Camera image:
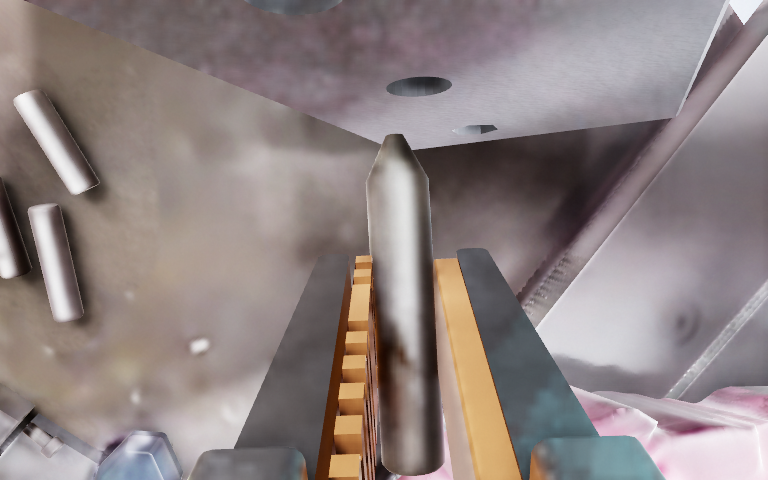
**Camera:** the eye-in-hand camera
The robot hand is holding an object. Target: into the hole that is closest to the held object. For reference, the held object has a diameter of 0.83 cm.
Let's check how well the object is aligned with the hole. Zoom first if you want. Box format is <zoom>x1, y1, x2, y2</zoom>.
<zoom>200, 50, 550, 400</zoom>
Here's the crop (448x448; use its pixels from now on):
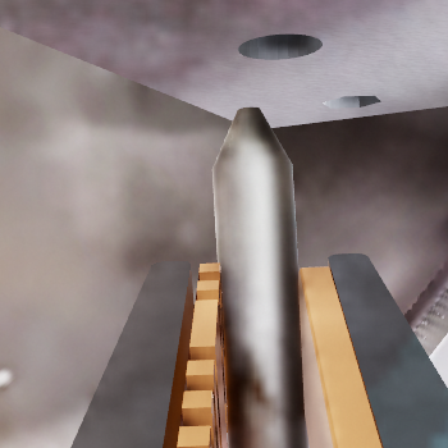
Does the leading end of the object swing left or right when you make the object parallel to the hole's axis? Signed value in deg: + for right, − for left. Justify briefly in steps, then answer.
Leading end at [248, 109]
30 mm back along its center line: [265, 396]
If it were straight, that would be at [261, 396]
The difference has a component of 4.2 px right
At about 9.64 px/mm, that's 4.2 / 9.64 = 0.4 mm
Its back end leans asin(0.4 / 30) = 1° that way, so its leading end points left
Final answer: 1
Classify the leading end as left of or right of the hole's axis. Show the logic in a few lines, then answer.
Leading end at [248, 109], hole at [280, 47]
Gap along the axis ≈ 7.0 mm
Pushed straight in, it lands at [245, 43]
Its miss has a component of 34.1 px left
Scale that way ≈ 9.38 px/mm
Offset = 34.1 / 9.38 = 3.6 mm
Final answer: Left
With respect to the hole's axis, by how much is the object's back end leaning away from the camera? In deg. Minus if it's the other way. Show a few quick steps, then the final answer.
If it were straight, the object would be seen about 78° from end-on
It's seen about 77° from end-on
Its back end leans 78 - 77 = 1° towards the camera, so its leading end points away from the camera
Final answer: -1
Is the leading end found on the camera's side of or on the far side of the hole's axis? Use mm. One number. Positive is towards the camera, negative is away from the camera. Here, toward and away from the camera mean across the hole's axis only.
2.4
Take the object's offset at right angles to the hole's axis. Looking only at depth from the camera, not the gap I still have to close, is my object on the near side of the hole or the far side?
It's on the near side.
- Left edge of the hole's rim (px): [237, 50]
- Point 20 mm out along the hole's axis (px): [288, 232]
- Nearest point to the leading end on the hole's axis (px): [283, 112]
